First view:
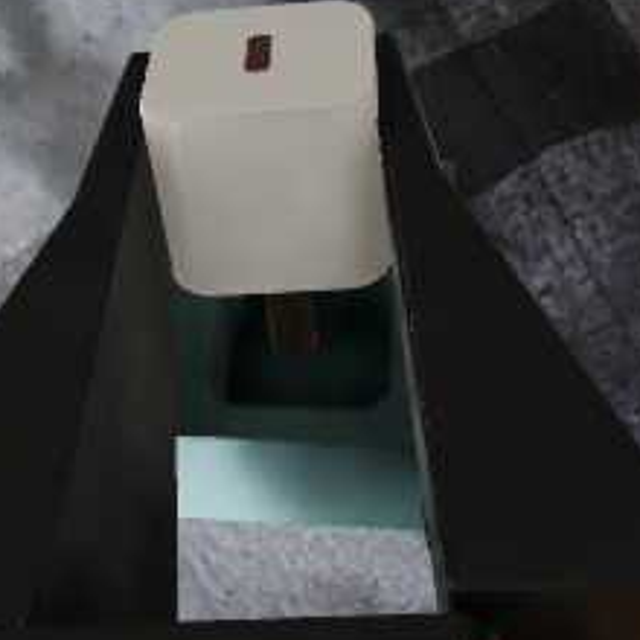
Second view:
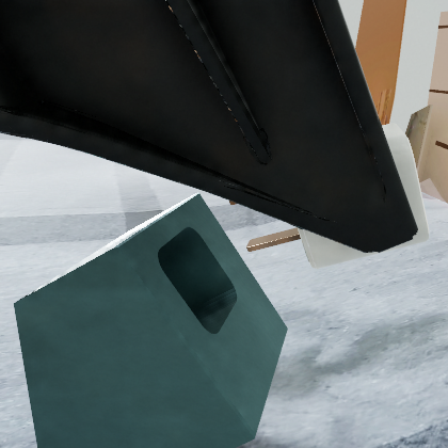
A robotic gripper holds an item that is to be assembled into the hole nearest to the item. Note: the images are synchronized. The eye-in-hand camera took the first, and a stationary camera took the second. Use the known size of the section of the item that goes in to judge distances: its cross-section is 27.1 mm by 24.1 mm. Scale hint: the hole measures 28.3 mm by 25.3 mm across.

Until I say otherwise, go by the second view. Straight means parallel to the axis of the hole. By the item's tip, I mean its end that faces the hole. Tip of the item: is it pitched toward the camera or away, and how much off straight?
Toward, 4°
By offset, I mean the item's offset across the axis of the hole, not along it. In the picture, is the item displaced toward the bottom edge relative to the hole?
No
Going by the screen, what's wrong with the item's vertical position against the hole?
It's high
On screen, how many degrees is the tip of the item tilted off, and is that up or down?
13°, up
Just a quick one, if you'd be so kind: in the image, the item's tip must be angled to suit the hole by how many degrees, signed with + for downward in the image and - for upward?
+13°
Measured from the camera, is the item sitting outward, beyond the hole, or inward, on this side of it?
Inward
